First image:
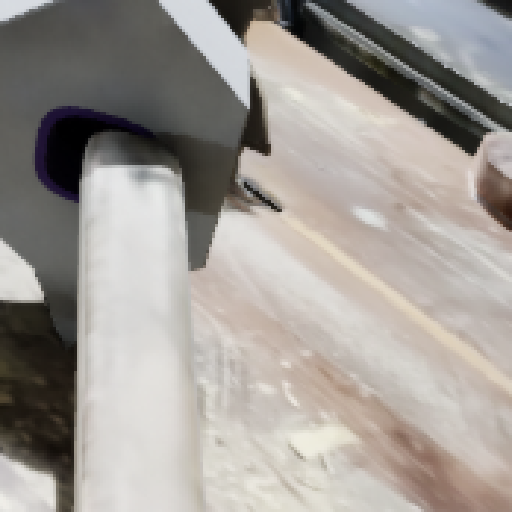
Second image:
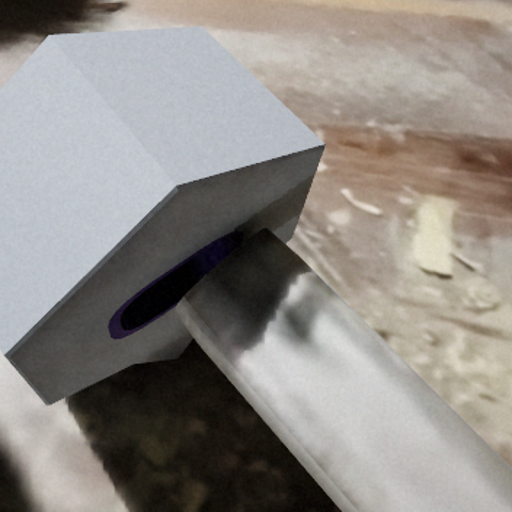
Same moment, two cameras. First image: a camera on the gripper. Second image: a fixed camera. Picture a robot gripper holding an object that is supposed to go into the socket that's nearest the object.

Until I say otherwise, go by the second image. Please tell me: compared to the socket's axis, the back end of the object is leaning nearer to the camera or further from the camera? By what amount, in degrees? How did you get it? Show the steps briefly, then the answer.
If it were straight, the object would be seen about 74° from end-on
It's seen about 82° from end-on
Its back end leans 82 - 74 = 8° further from the camera, so its leading end points nearer to the camera
=> further, 8 degrees

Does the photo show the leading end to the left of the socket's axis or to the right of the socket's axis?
right

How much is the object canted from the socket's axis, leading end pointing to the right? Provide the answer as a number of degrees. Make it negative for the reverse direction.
-4
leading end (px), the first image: (130, 165)
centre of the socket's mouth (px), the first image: (98, 161)
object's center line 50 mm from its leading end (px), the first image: (135, 291)
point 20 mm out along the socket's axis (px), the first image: (92, 197)
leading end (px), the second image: (218, 268)
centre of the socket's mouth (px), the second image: (178, 285)
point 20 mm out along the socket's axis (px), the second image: (240, 367)
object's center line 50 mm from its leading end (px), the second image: (415, 477)
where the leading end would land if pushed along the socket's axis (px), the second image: (211, 259)
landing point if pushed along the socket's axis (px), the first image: (131, 161)
